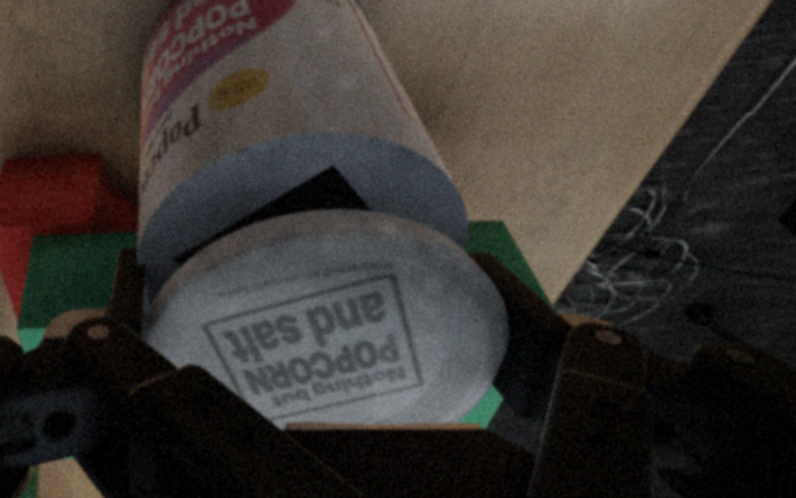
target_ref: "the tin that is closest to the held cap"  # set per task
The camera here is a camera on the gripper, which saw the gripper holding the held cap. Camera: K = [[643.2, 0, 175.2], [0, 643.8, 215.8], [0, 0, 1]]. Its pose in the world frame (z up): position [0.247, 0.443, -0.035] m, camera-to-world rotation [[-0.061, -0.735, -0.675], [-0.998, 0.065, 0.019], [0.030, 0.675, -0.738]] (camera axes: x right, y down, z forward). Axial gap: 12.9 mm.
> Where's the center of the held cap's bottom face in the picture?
(314, 346)
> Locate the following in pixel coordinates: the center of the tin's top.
(300, 266)
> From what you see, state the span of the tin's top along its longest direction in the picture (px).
335 px
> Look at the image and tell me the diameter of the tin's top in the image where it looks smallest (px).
225 px
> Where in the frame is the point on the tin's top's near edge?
(270, 138)
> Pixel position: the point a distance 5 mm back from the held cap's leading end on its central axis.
(318, 363)
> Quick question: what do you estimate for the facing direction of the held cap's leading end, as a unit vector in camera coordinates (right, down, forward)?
[0.00, -0.60, 0.80]
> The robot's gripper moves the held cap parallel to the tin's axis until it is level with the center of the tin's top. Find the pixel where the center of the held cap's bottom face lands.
(304, 302)
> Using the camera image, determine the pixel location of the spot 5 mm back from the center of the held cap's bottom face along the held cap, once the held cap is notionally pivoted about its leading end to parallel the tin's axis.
(318, 365)
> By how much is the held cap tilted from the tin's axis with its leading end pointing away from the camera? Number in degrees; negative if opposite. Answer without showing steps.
5.8
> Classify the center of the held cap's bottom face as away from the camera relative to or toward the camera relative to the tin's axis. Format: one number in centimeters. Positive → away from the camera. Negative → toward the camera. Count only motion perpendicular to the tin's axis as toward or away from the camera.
1.3
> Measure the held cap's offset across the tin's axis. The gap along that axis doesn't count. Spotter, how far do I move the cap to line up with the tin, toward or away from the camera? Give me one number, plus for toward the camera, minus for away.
+13 mm
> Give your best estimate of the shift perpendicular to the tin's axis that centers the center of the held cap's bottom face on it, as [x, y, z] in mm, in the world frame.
[12.8, 1.9, 0.0]
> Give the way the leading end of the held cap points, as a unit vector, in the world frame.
[-0.10, -0.03, -0.99]
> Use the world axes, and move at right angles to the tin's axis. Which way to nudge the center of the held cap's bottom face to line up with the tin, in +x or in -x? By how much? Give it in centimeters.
+x, 1.3 cm
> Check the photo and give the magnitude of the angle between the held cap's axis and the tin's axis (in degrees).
5.8°
